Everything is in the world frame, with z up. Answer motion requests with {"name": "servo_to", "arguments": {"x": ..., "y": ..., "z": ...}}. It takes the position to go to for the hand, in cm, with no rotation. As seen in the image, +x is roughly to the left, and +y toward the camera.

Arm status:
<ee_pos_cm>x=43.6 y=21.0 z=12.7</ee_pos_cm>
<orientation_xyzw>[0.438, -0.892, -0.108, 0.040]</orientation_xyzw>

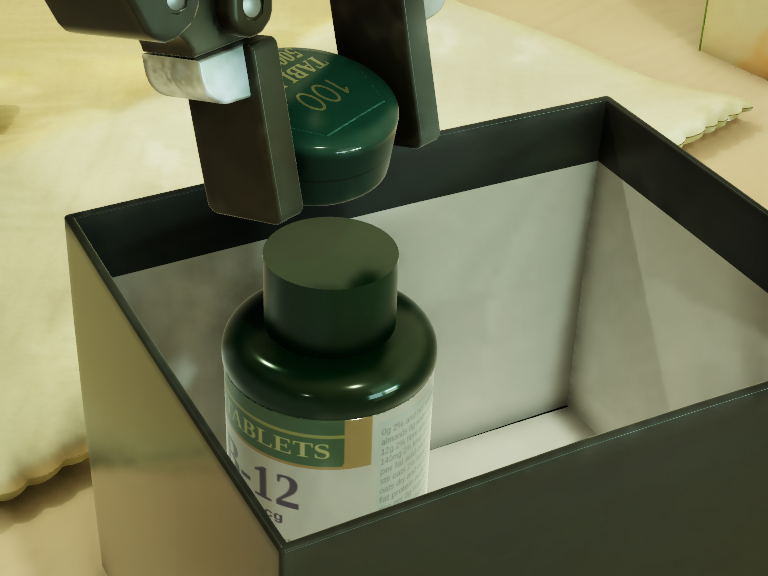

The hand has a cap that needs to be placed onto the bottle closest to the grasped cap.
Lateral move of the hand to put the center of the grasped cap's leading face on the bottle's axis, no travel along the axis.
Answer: {"name": "servo_to", "arguments": {"x": 42.9, "y": 21.3, "z": 12.7}}
